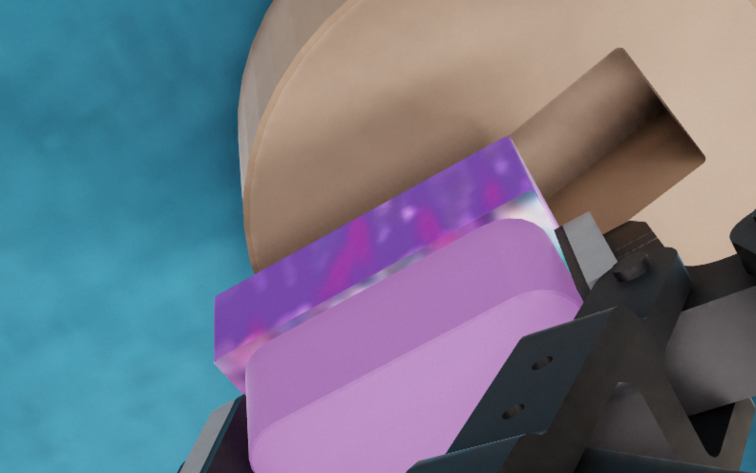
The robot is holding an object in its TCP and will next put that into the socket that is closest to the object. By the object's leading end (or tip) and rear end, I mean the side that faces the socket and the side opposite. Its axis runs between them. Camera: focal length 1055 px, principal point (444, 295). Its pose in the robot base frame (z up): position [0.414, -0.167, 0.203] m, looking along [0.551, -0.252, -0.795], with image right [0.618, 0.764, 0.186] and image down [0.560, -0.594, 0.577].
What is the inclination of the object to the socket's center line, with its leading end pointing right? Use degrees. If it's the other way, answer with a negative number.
1
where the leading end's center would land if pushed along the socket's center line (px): (393, 259)
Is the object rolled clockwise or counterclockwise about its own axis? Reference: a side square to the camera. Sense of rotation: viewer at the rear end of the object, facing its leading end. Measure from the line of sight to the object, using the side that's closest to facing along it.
counterclockwise
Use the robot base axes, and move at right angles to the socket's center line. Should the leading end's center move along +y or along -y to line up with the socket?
+y
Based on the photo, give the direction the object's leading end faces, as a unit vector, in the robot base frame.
[0.00, 0.01, -1.00]
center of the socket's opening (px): (533, 209)
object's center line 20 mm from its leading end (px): (414, 343)
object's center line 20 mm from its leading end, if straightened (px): (415, 342)
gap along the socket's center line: 6.1 mm
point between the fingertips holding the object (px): (426, 362)
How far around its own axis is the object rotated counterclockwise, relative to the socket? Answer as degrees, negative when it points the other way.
-12
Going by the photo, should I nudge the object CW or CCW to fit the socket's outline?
Nudge it 12° CCW.
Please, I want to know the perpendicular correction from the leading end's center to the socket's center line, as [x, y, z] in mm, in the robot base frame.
[10.9, 26.4, 0.0]
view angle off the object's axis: 36 degrees
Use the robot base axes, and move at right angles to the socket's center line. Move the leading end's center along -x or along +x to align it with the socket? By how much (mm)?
10.9 mm +x
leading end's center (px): (398, 277)
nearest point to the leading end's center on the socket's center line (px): (541, 225)
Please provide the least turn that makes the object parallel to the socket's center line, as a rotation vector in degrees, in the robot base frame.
[-1, 0, 0]
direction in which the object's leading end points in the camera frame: [-0.18, -0.59, 0.79]
